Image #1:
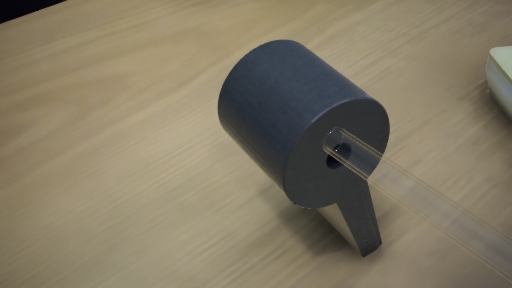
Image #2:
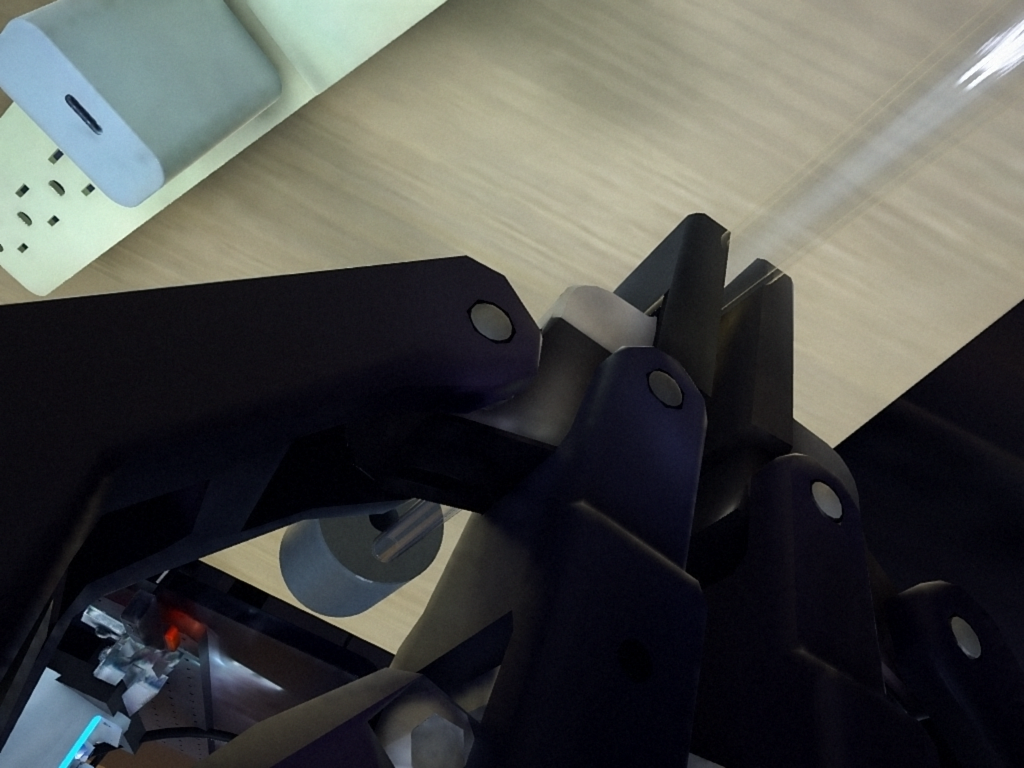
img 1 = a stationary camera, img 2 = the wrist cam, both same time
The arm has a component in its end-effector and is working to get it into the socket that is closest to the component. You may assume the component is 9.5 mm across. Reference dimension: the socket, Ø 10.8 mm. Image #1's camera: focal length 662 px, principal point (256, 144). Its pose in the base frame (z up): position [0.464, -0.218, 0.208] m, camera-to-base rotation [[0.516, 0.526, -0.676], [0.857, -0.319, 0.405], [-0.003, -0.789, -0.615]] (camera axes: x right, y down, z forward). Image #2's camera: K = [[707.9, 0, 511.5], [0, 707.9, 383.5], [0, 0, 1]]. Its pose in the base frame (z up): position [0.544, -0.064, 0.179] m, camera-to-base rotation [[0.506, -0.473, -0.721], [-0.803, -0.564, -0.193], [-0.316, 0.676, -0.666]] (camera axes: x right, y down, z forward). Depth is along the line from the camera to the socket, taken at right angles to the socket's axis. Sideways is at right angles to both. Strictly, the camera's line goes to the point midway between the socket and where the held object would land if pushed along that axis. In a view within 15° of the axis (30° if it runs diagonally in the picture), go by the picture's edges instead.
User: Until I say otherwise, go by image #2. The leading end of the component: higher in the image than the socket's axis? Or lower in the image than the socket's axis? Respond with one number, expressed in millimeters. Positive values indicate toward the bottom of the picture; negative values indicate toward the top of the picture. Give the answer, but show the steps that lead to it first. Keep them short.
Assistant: Leading end at (385, 548), socket at (383, 516)
Gap along the axis ≈ 2.4 mm
Pushed straight in, it lands at (382, 550)
Its miss has a component of 33.5 px toward the bottom of the picture
Scale that way ≈ 2.83 px/mm
Offset = 33.5 / 2.83 = 11.8 mm
So: +11.8
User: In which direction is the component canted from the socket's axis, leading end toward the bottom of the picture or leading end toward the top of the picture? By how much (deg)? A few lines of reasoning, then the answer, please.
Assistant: Leading end at (385, 548)
50 mm back along its center line: (439, 504)
If it were straight, that would be at (452, 493)
The difference has a component of 13.7 px toward the bottom of the picture
At about 3.34 px/mm, that's 13.7 / 3.34 = 4.1 mm
Its back end leans asin(4.1 / 50) = 5° that way, so its leading end points toward the top of the picture
So: Up, 5°
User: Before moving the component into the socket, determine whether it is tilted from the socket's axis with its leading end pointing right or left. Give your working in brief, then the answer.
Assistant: Leading end at (385, 548)
50 mm back along its center line: (439, 504)
If it were straight, that would be at (452, 493)
The difference has a component of 12.3 px left
At about 3.34 px/mm, that's 12.3 / 3.34 = 3.7 mm
Its back end leans asin(3.7 / 50) = 4° that way, so its leading end points right
So: Right
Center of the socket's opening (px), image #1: (339, 155)
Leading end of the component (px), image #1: (333, 139)
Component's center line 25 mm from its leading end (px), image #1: (385, 174)
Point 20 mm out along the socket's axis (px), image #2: (407, 495)
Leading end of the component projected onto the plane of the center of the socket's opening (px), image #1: (329, 136)
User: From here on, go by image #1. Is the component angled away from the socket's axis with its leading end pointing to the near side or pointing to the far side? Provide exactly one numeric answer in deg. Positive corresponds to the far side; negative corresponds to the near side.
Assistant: +3
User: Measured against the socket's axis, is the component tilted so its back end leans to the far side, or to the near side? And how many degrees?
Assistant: Near side, 3°
